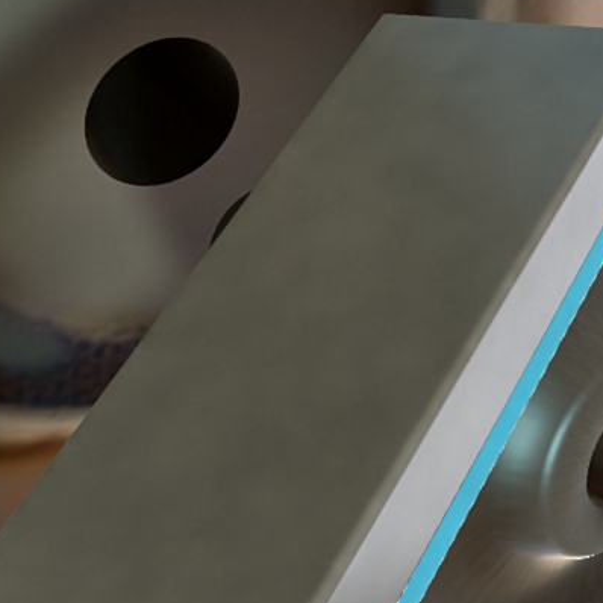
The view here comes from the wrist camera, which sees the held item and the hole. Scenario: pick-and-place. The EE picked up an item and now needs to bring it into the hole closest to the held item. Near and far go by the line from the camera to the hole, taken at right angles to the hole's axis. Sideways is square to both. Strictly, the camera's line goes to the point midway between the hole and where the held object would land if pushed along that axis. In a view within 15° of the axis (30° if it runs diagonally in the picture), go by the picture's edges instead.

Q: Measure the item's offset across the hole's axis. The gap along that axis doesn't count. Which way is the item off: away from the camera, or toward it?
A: away
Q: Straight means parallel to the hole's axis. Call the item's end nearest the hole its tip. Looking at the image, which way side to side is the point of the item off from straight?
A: Left
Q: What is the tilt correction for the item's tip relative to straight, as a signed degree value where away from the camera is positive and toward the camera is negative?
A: -3°
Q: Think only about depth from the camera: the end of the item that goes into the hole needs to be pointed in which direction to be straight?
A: Toward the camera
